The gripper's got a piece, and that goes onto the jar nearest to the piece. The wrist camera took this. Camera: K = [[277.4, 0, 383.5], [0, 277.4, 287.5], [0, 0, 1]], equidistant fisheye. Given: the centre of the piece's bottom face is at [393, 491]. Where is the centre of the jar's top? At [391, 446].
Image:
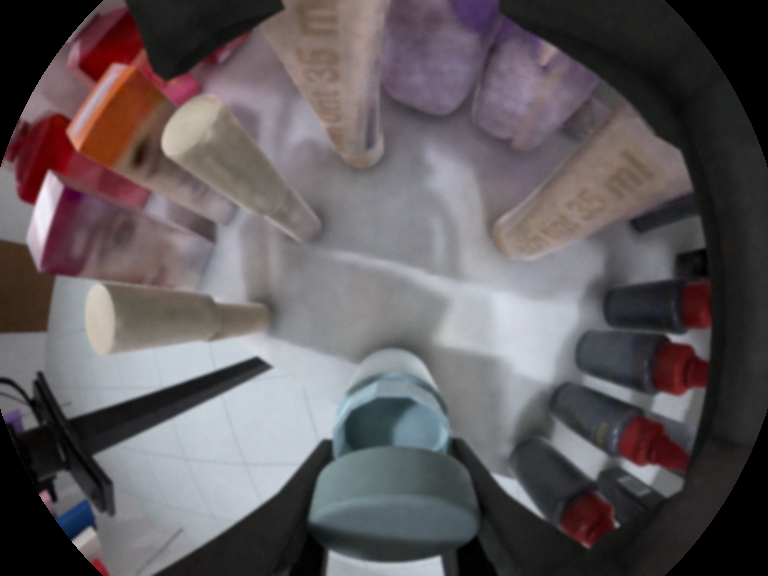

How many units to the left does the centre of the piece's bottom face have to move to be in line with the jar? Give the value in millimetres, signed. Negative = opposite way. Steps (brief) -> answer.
Leading end at [393, 491], jar at [391, 446]
Gap along the axis ≈ 9.7 mm
Pushed straight on, it lands at [393, 473]
Its miss has a component of 1.8 px to the right
Scale that way ≈ 3.35 px/mm
Offset = 1.8 / 3.35 = 0.5 mm
Answer: 0.5

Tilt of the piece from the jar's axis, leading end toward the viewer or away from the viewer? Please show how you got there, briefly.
If it were straight, the piece would be seen about 38° from end-on
It's seen about 57° from end-on
Its tail end leans 57 - 38 = 19° away from the viewer, so its leading end points toward the viewer
Answer: Toward

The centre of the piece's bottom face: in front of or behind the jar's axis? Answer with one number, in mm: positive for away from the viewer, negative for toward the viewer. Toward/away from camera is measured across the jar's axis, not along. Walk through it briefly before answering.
Leading end at [393, 491], jar at [391, 446]
Gap along the axis ≈ 9.7 mm
Pushed straight on, it lands at [393, 473]
Its miss has a component of 26.2 px away from the viewer
Scale that way ≈ 2.66 px/mm
Offset = 26.2 / 2.66 = 9.8 mm
Answer: 9.8
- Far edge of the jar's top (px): [392, 492]
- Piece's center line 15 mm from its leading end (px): [394, 537]
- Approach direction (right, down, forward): [0.03, 0.06, 1.00]
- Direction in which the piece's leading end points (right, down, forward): [0.01, -0.25, 0.97]
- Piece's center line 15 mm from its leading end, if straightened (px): [394, 527]
